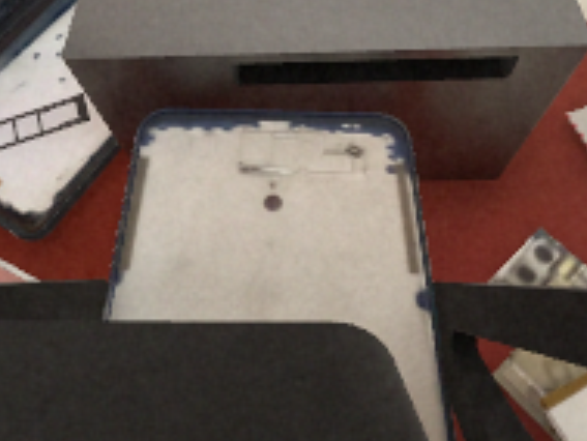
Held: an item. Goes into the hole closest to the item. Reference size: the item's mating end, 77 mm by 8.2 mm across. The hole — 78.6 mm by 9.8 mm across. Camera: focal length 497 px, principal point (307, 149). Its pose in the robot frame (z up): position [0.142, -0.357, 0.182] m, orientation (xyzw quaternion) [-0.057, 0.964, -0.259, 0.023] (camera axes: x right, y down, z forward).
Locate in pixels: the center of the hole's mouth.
(373, 71)
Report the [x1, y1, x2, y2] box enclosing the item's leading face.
[155, 106, 391, 126]
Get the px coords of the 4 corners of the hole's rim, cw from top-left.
(230, 63), (520, 56), (508, 78), (235, 85)
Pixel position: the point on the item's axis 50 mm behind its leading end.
(273, 287)
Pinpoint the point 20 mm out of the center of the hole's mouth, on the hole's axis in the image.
(379, 132)
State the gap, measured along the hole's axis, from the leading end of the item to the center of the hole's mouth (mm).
6.3 mm
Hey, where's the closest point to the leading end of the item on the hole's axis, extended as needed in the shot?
(375, 89)
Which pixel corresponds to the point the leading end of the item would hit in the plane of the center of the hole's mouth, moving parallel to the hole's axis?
(276, 99)
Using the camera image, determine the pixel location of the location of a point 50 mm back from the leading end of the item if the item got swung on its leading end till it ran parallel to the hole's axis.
(274, 287)
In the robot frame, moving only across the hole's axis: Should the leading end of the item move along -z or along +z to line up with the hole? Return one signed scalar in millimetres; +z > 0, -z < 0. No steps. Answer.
12.1
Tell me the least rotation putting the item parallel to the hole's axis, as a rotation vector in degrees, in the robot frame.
[-1, 0, 0]
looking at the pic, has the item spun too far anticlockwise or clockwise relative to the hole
clockwise
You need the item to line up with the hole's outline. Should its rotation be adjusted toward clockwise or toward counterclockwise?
It should be adjusted toward counterclockwise.
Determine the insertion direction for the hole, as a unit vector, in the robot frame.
[0.14, -0.99, 0.00]
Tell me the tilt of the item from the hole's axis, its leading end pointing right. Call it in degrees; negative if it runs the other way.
0.1
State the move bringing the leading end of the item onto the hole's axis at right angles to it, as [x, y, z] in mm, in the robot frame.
[-27.5, -4.0, 12.1]
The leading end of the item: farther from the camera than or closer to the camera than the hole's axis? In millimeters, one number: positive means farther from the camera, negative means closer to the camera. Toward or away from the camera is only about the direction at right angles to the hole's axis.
11.0
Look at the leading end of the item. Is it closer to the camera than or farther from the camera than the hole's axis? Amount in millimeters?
farther, 11.0 mm
